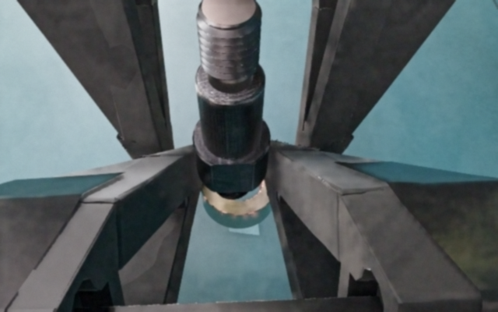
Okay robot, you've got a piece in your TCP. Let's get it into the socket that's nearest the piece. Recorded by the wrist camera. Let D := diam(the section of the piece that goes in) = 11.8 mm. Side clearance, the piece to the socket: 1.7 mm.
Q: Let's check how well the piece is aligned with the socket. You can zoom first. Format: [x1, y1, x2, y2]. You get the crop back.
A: [120, 50, 330, 260]
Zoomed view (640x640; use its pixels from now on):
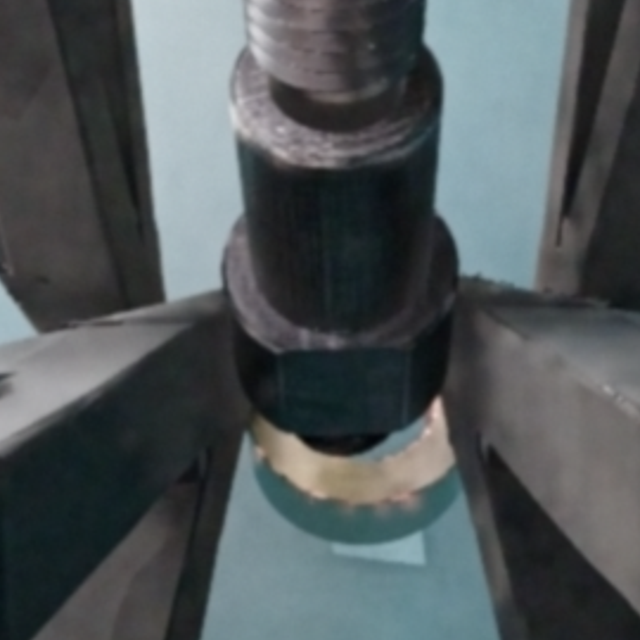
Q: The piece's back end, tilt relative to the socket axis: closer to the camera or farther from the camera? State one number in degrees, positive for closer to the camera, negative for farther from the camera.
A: 2.2
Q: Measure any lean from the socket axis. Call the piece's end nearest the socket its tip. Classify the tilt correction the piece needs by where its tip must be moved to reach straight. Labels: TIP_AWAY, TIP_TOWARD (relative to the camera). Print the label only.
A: TIP_TOWARD
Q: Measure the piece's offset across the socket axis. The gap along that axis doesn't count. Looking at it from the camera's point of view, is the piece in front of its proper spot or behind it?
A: front
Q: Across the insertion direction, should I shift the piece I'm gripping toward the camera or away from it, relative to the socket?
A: I should shift it away from the camera.
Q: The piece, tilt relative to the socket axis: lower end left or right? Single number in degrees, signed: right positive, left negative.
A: 0.7
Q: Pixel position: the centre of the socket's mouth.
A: [362, 396]
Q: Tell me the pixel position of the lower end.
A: [341, 410]
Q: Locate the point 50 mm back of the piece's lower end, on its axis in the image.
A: [333, 65]
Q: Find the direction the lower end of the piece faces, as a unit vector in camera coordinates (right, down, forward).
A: [-0.02, 0.53, 0.85]
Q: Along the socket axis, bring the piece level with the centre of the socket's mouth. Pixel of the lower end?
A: [341, 431]
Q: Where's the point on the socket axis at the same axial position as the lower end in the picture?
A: [363, 374]
